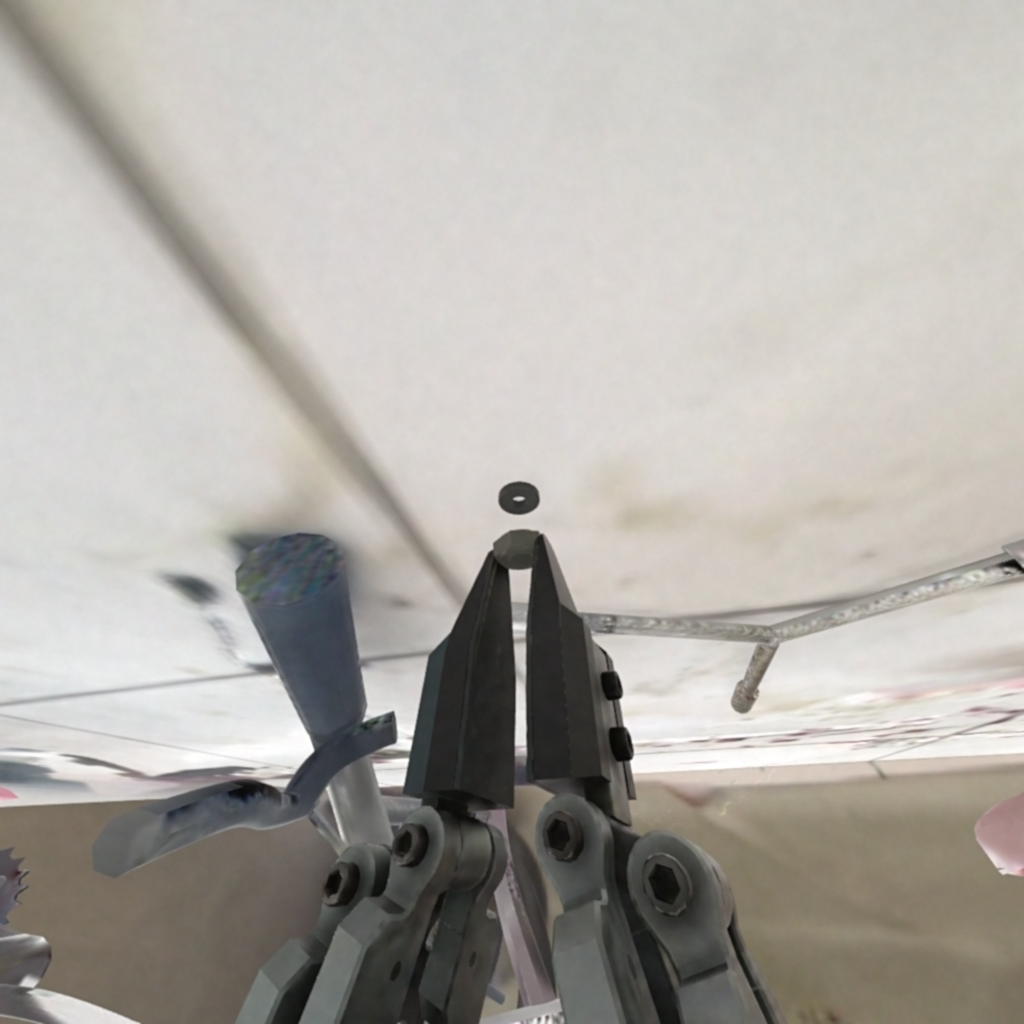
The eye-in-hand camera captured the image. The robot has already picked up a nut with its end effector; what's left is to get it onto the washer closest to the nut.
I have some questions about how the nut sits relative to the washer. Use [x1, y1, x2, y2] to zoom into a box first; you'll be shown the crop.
[440, 460, 570, 590]
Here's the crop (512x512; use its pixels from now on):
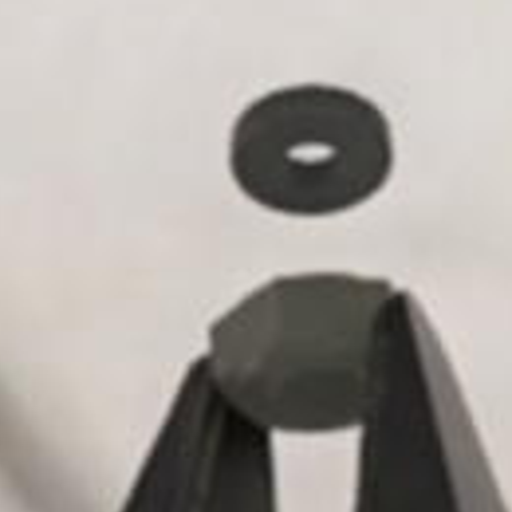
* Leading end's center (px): (315, 316)
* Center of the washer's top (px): (312, 166)
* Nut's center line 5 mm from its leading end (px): (321, 376)
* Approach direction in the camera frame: [-0.02, -0.76, 0.65]
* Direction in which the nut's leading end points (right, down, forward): [-0.08, -0.82, 0.56]
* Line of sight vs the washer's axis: 48.0°
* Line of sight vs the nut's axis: 60.3°
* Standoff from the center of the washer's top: 12 mm
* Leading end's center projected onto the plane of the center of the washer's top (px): (310, 192)
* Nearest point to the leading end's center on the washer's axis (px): (316, 292)
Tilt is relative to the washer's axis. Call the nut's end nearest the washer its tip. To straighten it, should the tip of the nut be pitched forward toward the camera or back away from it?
The tip should be pitched back away from the camera.
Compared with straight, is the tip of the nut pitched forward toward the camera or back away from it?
The tip is pitched forward toward the camera.
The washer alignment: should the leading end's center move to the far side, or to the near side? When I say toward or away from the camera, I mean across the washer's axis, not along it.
Near side
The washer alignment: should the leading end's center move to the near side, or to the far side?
Near side
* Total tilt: 7.3°
